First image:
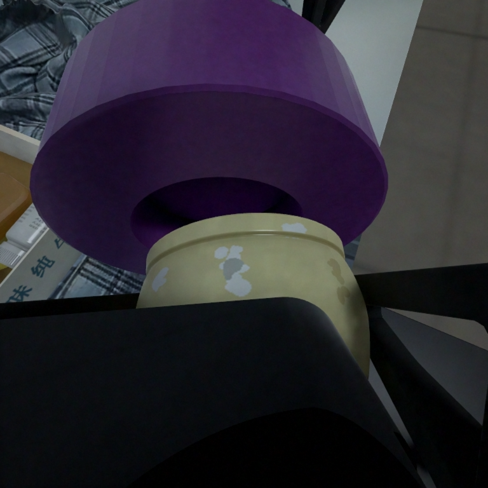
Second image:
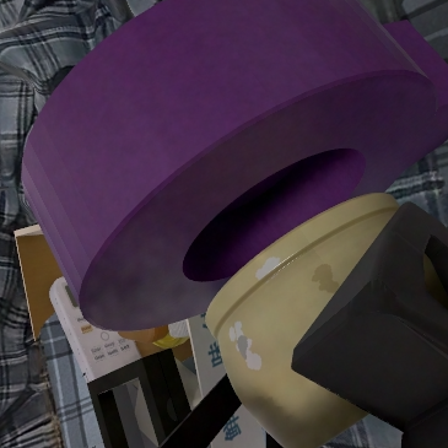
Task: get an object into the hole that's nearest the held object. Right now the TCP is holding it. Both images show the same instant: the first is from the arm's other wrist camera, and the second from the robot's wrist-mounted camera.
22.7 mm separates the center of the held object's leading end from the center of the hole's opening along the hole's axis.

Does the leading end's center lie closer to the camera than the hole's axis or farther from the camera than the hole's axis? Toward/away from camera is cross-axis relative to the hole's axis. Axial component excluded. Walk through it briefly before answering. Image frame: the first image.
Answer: The first image: leading end at (245, 261), hole at (219, 231)
The second image: leading end at (302, 260), hole at (279, 219)
Let g be the gap along the axis, d the offset away from the first image's camera, and s the offset to the right in the first image
s ≈ 9.9 mm
In the first image it looks 11.5 mm out along the axis: 0.88 g + 0.48 d - 0.02 s = 11.5
In the second image it looks -1.2 mm across the axis (right is positive): 0.56 d + 0.83 s = -1.2
Solving: g = 22.5 mm, d = -16.8 mm
=> Closer
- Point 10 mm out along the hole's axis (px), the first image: (220, 251)
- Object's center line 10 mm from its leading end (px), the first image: (247, 286)
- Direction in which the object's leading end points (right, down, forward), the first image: [-0.07, -0.90, 0.44]
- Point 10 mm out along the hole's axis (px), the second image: (293, 241)
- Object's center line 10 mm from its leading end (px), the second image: (319, 286)
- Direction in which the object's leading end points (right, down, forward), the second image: [-0.55, -0.77, 0.32]
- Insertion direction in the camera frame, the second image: [-0.55, -0.77, 0.32]
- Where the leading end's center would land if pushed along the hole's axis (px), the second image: (265, 205)
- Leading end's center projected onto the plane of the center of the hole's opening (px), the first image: (241, 210)
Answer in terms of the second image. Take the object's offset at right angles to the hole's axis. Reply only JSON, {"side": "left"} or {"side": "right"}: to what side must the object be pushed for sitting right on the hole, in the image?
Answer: {"side": "right"}
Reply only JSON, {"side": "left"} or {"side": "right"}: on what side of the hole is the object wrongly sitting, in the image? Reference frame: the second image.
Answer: {"side": "left"}
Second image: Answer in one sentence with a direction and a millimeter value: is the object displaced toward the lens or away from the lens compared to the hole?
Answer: It is displaced 19.7 mm toward the lens.
